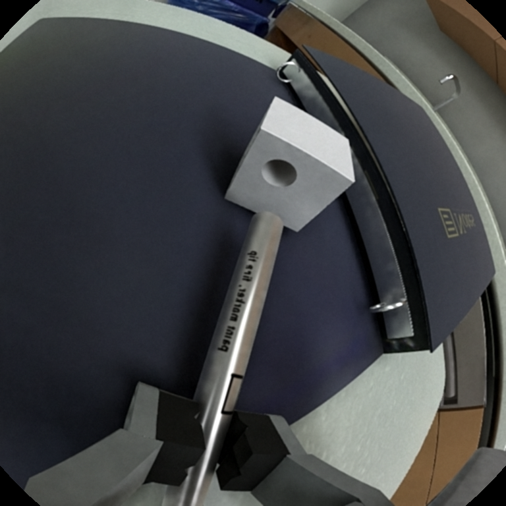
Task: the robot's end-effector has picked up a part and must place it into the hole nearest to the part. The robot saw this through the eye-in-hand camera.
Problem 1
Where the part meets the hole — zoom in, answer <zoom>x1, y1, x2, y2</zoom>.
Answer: <zoom>170, 130, 380, 340</zoom>
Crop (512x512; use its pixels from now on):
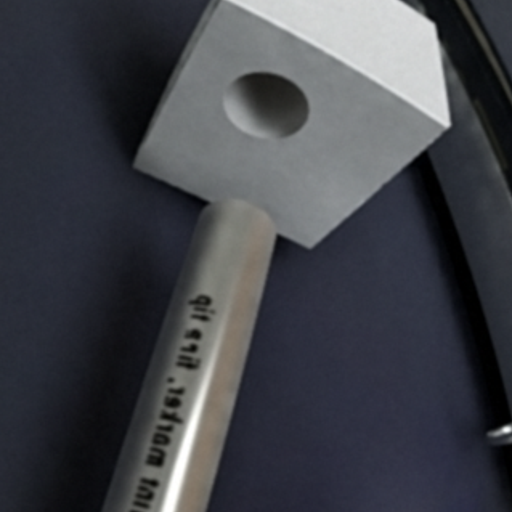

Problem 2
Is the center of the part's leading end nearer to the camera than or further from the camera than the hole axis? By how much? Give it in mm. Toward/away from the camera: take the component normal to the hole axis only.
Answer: 7.5 mm further

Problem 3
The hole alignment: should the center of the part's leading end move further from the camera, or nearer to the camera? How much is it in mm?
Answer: 7.5 mm nearer

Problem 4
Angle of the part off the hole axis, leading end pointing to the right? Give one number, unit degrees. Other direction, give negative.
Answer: 2

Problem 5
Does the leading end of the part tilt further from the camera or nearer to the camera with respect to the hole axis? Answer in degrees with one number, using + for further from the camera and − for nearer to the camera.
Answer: 0
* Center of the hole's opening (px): (266, 106)
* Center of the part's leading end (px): (239, 220)
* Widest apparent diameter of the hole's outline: 87 px
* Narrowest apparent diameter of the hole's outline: 65 px
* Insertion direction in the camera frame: [0.22, -0.84, 0.49]
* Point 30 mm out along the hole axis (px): (226, 273)
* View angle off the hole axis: 40°
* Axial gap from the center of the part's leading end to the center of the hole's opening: 16.2 mm
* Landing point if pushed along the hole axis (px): (258, 142)
